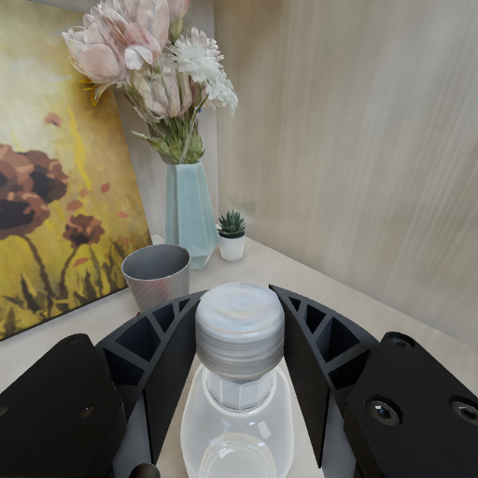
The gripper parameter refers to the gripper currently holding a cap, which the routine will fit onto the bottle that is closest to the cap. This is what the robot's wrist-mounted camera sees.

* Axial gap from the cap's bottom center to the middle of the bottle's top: 9.4 mm
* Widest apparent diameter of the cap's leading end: 90 px
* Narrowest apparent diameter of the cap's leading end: 67 px
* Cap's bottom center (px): (240, 341)
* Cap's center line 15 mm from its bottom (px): (240, 313)
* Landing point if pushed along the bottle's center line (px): (240, 354)

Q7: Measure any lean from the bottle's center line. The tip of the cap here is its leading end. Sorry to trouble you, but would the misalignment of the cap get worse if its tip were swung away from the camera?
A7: No

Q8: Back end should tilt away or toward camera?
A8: toward
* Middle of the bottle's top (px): (240, 350)

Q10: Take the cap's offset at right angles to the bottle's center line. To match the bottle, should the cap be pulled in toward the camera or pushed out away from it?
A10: Pushed out
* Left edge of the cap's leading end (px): (196, 340)
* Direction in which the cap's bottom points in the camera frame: [0.01, 0.94, 0.33]
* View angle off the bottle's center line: 36 degrees
